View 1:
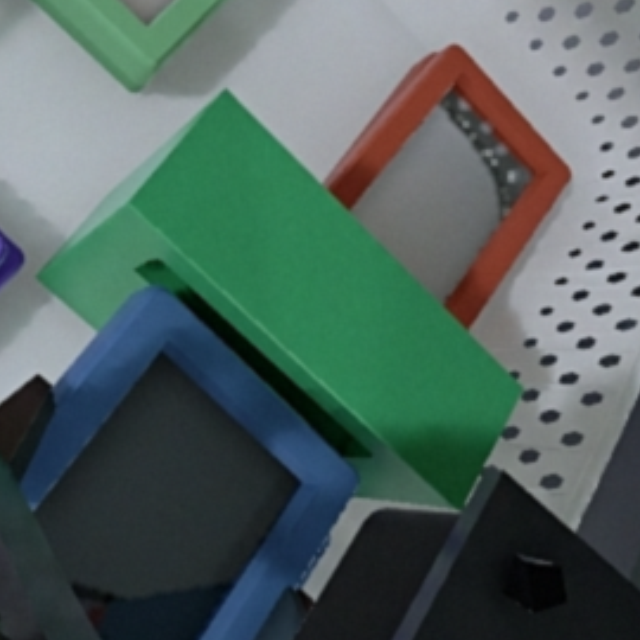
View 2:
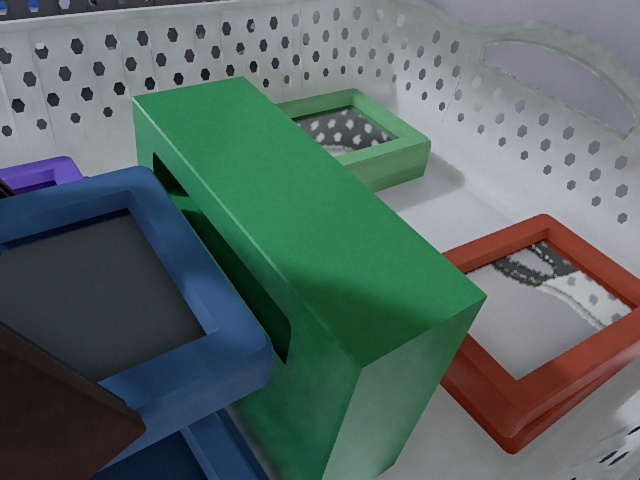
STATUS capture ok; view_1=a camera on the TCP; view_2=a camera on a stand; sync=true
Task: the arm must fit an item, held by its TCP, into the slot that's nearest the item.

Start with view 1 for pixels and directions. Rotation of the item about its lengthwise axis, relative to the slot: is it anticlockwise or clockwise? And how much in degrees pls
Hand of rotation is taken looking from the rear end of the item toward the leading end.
clockwise, 2°
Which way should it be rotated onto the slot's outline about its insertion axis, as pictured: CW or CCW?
CCW
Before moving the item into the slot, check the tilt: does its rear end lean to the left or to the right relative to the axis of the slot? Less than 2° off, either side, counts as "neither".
neither
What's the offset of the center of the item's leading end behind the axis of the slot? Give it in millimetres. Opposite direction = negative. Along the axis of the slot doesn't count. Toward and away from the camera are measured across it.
1.6
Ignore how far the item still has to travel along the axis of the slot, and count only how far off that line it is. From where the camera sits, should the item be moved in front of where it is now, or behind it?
in front
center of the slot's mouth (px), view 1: (256, 364)
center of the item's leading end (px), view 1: (255, 382)
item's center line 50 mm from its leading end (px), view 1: (126, 560)
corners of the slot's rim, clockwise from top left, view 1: (133, 269), (156, 256), (377, 458), (341, 456)
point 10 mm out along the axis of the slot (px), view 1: (233, 397)
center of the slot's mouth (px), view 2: (212, 246)
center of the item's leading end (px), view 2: (205, 259)
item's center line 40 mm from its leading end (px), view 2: (39, 318)
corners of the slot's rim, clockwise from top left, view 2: (151, 148), (293, 325), (285, 365), (154, 190)
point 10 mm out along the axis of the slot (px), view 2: (176, 259)
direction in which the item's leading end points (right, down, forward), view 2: [0.81, -0.31, 0.50]
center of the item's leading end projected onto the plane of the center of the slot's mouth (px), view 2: (217, 255)
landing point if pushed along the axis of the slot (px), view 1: (262, 371)
